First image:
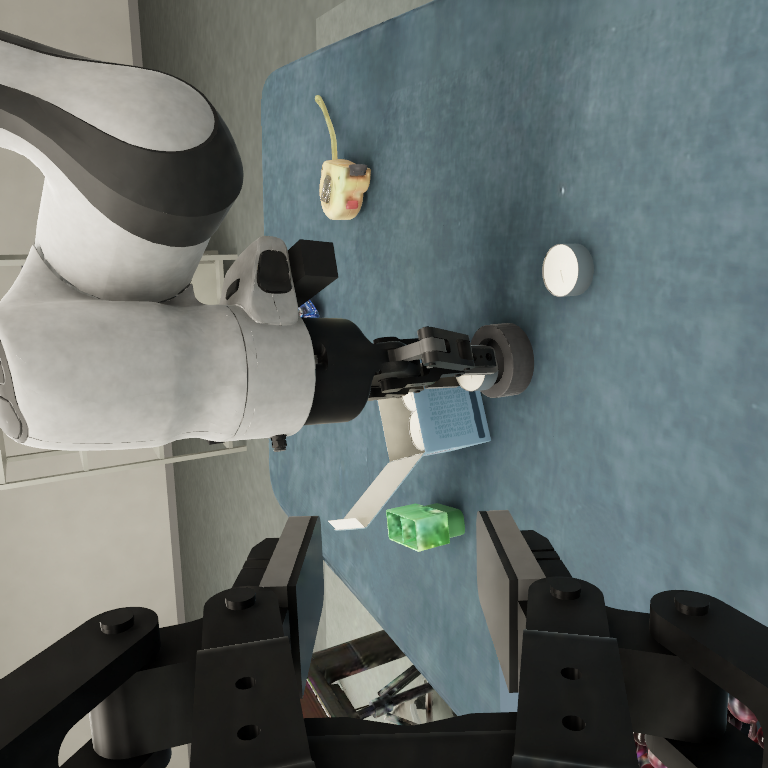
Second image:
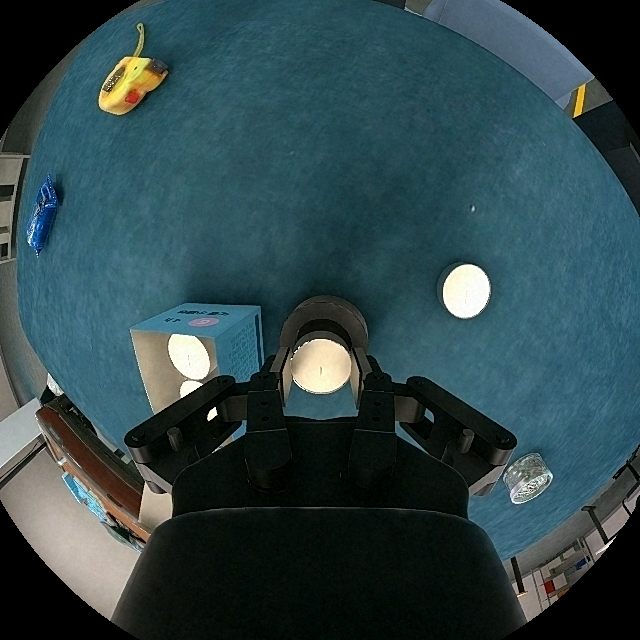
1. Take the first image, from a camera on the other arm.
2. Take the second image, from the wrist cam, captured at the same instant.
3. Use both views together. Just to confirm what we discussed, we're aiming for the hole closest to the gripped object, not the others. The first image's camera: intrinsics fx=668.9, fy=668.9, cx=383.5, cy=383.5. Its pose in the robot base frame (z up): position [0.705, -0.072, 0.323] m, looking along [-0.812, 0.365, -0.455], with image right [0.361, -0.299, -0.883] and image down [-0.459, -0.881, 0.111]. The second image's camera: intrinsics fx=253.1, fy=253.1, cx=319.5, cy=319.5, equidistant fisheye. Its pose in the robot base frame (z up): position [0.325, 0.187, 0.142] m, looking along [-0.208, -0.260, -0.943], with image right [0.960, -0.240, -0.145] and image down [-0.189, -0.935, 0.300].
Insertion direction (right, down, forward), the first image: [0.88, -0.11, 0.46]
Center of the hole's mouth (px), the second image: (322, 346)
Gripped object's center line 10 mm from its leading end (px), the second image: (321, 364)
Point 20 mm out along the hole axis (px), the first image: (470, 363)

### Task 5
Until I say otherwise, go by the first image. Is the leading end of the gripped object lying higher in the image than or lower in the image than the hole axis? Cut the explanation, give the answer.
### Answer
Lower

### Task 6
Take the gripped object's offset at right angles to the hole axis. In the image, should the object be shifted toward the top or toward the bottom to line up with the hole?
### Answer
Toward the top
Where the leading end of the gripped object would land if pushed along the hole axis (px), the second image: (322, 352)
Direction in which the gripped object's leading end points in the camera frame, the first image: [0.81, -0.07, 0.58]

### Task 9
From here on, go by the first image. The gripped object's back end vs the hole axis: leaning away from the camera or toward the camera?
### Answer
Toward

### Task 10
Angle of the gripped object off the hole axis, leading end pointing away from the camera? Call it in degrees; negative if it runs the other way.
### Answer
8
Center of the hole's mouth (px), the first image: (489, 361)
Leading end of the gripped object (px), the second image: (321, 357)
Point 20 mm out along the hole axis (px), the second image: (318, 359)
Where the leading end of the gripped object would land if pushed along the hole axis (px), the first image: (490, 366)
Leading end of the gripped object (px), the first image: (482, 367)

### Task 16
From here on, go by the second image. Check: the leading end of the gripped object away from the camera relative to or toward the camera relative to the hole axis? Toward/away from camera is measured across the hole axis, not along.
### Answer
Away

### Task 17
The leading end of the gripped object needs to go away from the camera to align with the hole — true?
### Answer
No
